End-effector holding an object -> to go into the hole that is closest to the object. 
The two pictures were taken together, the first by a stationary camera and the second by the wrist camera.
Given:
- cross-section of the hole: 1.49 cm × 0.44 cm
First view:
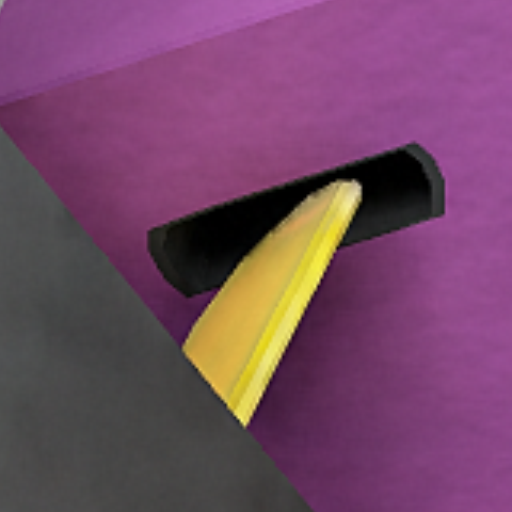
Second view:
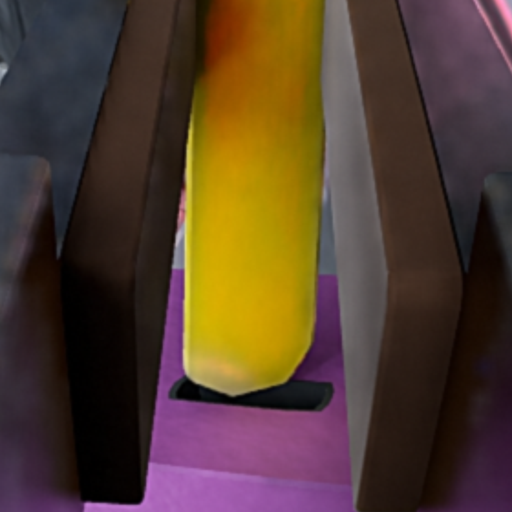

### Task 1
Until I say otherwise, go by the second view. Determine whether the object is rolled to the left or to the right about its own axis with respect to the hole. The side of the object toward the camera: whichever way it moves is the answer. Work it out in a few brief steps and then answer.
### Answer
Across its leading end, its midline runs from [203, 396] to [284, 392]
Matched to the hole, that would run from [206, 384] to [282, 404]
So it's rolled about 26° to the right
Final answer: Right
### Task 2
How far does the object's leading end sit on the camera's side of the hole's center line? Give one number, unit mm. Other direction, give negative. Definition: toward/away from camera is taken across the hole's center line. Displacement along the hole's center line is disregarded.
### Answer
0.0
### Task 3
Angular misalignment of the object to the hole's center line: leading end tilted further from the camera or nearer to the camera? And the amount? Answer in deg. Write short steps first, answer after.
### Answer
If it were straight, the object would be seen about 55° from end-on
It's seen about 50° from end-on
Its rear end leans 55 - 50 = 5° nearer to the camera, so its leading end points further from the camera
Final answer: Further, 5 degrees
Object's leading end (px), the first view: [306, 211]
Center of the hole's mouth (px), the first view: [298, 219]
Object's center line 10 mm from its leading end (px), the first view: [248, 315]
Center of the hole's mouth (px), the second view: [250, 391]
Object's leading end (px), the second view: [244, 394]
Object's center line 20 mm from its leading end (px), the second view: [250, 214]
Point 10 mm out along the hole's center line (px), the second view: [232, 304]
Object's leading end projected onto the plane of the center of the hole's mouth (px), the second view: [243, 393]
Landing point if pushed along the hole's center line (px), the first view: [305, 212]
